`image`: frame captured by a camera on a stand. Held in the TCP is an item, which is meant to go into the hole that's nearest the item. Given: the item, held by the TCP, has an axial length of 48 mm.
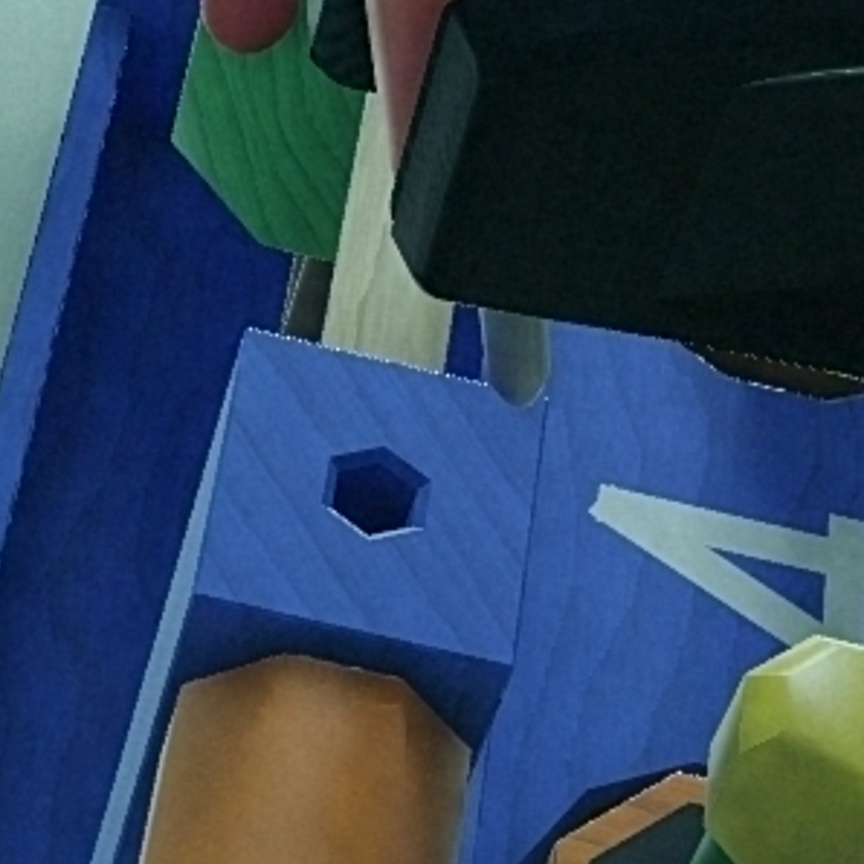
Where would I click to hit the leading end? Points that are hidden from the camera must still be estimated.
(520, 396)
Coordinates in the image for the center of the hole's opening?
(376, 491)
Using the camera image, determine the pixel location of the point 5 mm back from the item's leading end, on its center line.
(516, 351)
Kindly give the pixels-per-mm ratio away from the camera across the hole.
11.4
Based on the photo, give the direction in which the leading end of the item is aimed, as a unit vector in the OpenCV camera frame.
[0.06, 0.63, 0.77]
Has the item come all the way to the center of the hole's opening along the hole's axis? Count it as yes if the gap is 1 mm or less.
no
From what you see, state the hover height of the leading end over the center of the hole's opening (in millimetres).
13.0 mm
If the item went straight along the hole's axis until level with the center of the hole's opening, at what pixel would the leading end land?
(476, 513)
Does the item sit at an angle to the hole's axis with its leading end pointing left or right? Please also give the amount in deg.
right, 15°
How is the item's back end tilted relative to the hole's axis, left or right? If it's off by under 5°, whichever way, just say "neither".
left
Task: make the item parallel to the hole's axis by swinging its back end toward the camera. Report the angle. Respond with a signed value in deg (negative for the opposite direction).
-8
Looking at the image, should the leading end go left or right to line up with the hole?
left
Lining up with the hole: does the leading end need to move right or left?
left
